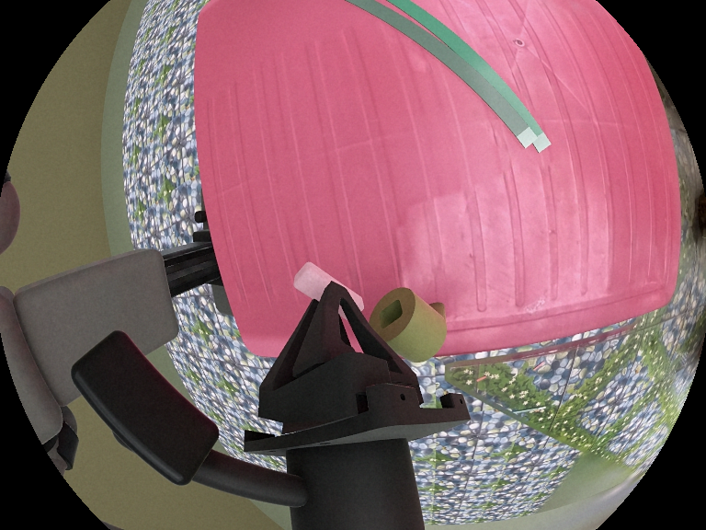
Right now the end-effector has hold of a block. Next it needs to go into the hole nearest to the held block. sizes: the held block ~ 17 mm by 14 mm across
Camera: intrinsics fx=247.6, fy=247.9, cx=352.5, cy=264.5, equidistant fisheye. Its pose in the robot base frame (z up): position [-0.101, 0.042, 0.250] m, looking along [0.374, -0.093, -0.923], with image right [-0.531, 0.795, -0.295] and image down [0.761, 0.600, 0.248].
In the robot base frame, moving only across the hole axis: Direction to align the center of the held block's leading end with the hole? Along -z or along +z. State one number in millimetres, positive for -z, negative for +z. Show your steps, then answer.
Move down in the image ≈ -11.7 mm, along [0.88, 0.05, 0.47]
Move farther from the camera ≈ 0.1 mm, along [0.43, -0.48, -0.76]
z: -11.7 × 0.47 + 0.1 × -0.76 = -5.6 mm
Answer: 5.6
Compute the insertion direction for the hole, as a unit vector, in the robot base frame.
[0.19, 0.88, -0.44]
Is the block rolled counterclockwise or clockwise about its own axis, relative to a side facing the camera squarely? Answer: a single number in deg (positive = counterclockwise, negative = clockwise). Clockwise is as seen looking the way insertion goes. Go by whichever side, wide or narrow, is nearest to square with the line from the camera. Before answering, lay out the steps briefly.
Across its leading end, its midline runs from (349, 316) to (364, 303)
Square to the camera, that would run from (350, 319) to (362, 300)
So it's rolled about 28° clockwise
Answer: -28
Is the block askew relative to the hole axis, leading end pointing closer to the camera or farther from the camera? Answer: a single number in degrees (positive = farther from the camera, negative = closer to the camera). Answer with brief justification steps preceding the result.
If it were straight, the block would be seen about 60° from end-on
It's seen about 59° from end-on
Its tail end leans 60 - 59 = 1° closer to the camera, so its leading end points farther from the camera
Answer: 1
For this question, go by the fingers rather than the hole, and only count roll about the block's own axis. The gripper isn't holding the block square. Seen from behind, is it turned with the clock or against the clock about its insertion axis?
It's turned against the clock.
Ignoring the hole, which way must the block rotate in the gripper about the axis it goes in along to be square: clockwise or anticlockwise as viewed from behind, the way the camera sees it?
clockwise
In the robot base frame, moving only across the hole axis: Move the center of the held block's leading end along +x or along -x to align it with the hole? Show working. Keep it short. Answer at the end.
Move down in the image ≈ -11.7 mm, along [0.88, 0.05, 0.47]
Move farther from the camera ≈ 0.1 mm, along [0.43, -0.48, -0.76]
x: -11.7 × 0.88 + 0.1 × 0.43 = -10.3 mm
Answer: -x
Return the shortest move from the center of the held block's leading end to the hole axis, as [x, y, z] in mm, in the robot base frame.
[-10.3, -0.7, -5.6]
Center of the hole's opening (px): (390, 313)
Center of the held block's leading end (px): (356, 310)
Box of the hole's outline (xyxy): [379, 299, 402, 328]
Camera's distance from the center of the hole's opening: 19.4 cm
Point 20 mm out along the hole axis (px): (372, 301)
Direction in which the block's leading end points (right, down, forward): [0.73, 0.55, 0.41]
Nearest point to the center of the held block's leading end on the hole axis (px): (365, 296)
